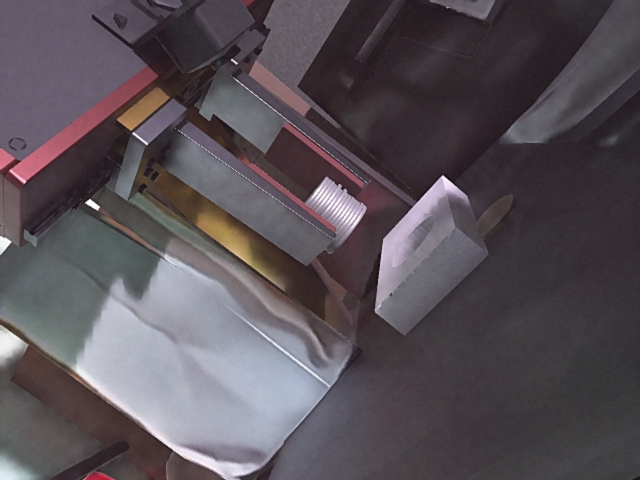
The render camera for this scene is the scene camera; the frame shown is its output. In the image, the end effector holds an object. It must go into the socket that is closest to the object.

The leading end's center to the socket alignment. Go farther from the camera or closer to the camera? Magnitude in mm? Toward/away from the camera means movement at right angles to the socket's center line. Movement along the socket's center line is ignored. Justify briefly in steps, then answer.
Leading end at (348, 230), socket at (413, 241)
Gap along the axis ≈ 24.7 mm
Pushed straight in, it lands at (393, 267)
Its miss has a component of 1.4 px closer to the camera
Scale that way ≈ 0.55 px/mm
Offset = 1.4 / 0.55 = 2.5 mm
Answer: 2.5 mm farther
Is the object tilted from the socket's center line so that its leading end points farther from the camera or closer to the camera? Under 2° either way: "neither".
neither
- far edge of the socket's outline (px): (407, 237)
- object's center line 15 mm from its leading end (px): (319, 208)
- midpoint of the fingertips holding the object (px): (337, 221)
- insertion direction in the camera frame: [0.77, 0.62, 0.10]
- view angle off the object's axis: 83°
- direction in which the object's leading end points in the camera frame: [0.79, 0.61, 0.09]
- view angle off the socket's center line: 77°
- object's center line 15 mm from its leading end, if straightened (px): (320, 207)
